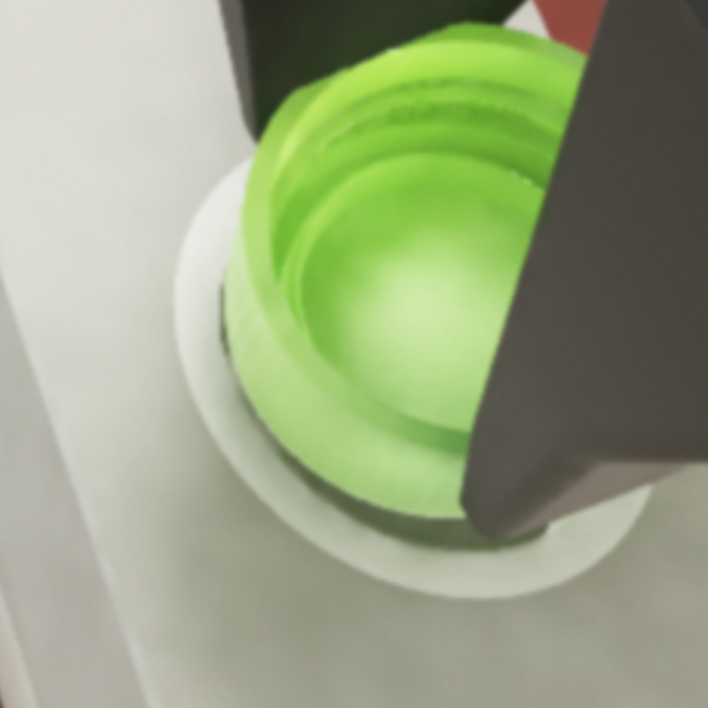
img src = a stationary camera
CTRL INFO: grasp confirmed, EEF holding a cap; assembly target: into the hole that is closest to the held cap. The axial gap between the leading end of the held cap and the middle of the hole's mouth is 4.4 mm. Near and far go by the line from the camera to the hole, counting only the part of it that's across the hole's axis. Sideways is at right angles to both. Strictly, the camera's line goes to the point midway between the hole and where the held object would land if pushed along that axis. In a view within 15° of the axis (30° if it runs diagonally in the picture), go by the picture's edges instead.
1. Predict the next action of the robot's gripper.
Swing the cap's tail end 6° right and 13° away from the camera, pivoting on its leading end. Move the cap 1 mm right and 1 mm away from the camera. Then guide it straight in.
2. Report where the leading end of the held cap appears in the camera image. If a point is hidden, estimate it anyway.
[430, 323]
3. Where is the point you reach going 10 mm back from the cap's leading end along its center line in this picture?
[468, 253]
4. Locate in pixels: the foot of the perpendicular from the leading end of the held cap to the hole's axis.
[450, 319]
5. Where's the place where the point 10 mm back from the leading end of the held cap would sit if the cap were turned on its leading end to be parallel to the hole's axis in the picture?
[501, 241]
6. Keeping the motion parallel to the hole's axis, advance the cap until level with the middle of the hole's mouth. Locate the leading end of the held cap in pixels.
[402, 356]
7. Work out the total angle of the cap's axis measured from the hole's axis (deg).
15
